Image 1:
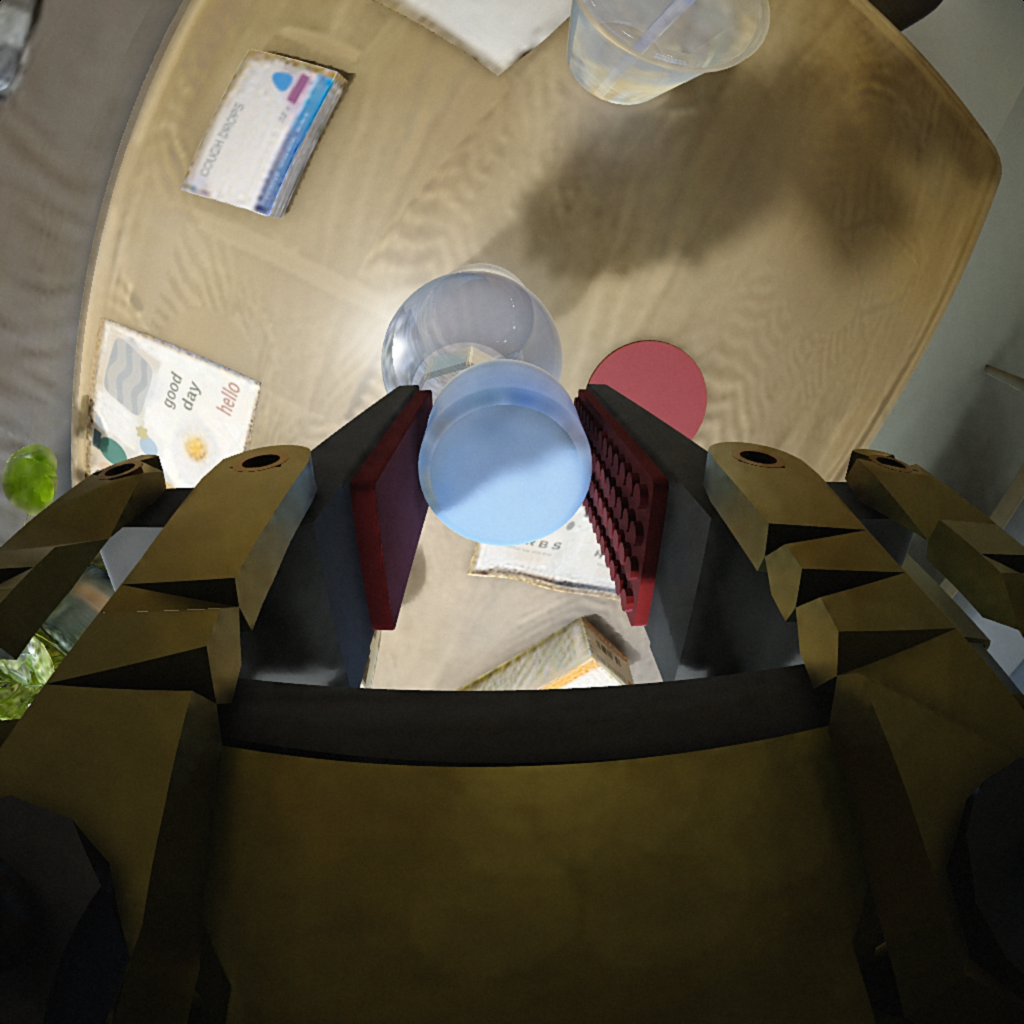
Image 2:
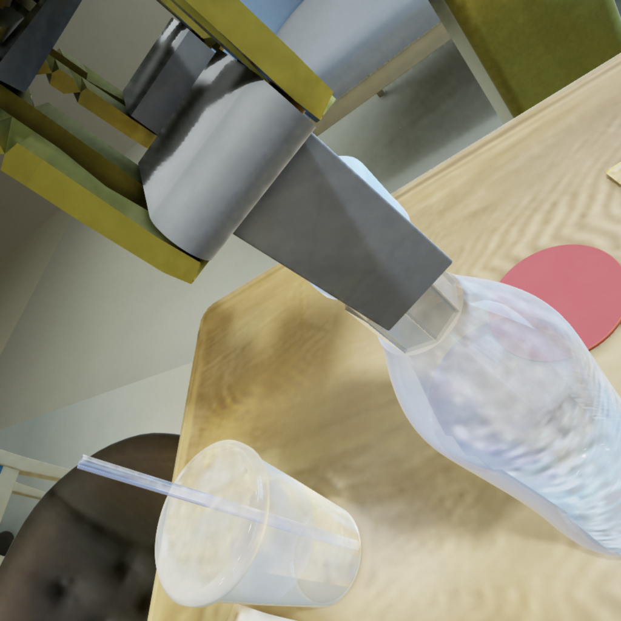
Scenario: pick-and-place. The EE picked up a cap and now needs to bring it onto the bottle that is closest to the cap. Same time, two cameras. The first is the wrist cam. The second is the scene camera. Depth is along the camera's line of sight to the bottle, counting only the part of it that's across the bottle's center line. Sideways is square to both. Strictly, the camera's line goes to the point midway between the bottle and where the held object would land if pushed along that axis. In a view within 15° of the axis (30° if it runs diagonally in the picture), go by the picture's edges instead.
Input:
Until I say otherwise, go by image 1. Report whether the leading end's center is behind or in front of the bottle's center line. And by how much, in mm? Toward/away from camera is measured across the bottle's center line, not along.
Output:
behind, 0.6 mm
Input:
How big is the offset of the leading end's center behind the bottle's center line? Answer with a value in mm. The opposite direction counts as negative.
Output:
0.6
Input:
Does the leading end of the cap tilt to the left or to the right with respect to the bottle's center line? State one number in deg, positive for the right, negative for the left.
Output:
0
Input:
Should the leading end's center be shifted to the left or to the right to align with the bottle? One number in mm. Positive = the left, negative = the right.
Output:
9.1
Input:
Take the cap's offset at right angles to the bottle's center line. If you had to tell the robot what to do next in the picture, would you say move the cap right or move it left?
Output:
I'd say move it left.
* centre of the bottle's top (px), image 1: (462, 420)
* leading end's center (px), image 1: (503, 430)
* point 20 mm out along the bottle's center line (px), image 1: (456, 454)
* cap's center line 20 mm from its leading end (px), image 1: (505, 470)
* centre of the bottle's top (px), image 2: (382, 278)
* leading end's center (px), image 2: (362, 251)
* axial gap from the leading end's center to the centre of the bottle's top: 4.3 mm
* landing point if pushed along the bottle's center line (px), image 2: (370, 260)
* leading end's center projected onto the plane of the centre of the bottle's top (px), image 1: (503, 424)
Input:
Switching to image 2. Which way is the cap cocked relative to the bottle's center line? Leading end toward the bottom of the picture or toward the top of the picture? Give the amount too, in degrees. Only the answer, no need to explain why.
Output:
down, 1°
